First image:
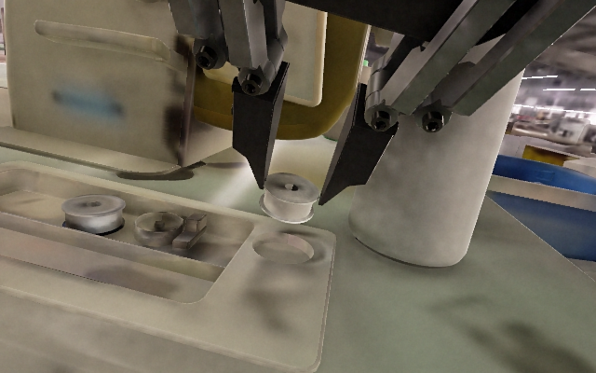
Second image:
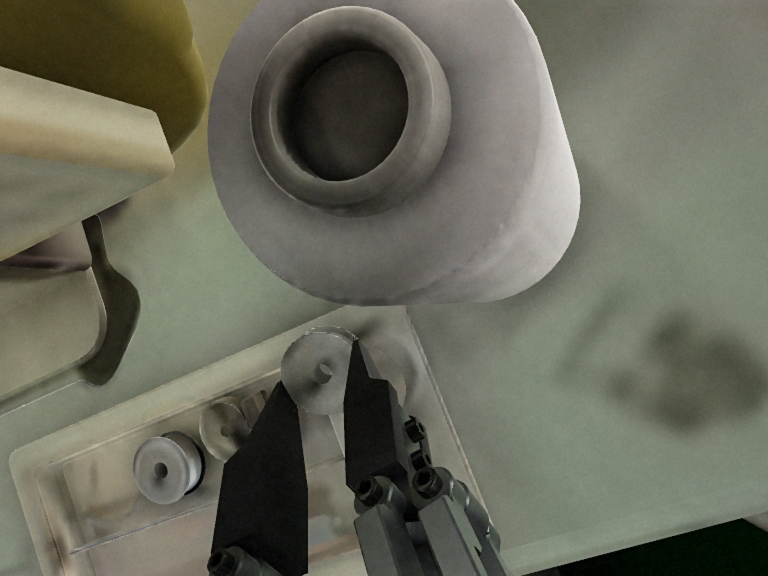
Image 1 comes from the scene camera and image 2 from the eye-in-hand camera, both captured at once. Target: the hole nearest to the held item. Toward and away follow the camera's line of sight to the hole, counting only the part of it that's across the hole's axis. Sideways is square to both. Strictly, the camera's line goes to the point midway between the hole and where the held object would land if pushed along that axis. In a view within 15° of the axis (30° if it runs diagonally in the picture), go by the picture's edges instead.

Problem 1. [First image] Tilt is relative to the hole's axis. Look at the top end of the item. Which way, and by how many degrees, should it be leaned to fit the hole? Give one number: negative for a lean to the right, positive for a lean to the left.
+5°
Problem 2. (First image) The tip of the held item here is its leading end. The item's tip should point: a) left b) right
b
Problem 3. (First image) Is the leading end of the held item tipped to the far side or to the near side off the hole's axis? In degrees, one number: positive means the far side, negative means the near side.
12
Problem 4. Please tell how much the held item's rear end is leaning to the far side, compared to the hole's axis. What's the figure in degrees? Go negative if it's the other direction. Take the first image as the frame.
-12
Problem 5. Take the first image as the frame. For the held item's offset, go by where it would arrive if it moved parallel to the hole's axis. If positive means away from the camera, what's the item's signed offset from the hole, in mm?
+11.8 mm
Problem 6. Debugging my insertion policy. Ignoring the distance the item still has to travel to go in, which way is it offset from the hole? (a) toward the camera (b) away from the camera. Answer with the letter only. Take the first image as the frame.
b
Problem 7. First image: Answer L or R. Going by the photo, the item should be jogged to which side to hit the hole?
R
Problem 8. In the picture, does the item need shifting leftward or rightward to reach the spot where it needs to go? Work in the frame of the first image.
It needs shifting rightward.
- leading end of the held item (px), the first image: [286, 206]
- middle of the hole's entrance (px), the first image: [282, 246]
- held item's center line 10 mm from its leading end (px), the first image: [291, 188]
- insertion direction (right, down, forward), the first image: [-0.17, 0.94, 0.30]
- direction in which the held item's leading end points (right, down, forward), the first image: [-0.24, 0.84, 0.48]
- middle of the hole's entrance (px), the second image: [366, 388]
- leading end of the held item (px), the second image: [329, 364]
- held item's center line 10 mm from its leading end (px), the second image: [321, 373]
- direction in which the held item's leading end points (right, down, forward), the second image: [0.14, -0.14, 0.98]
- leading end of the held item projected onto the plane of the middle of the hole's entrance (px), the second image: [346, 359]
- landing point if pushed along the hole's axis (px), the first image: [281, 234]
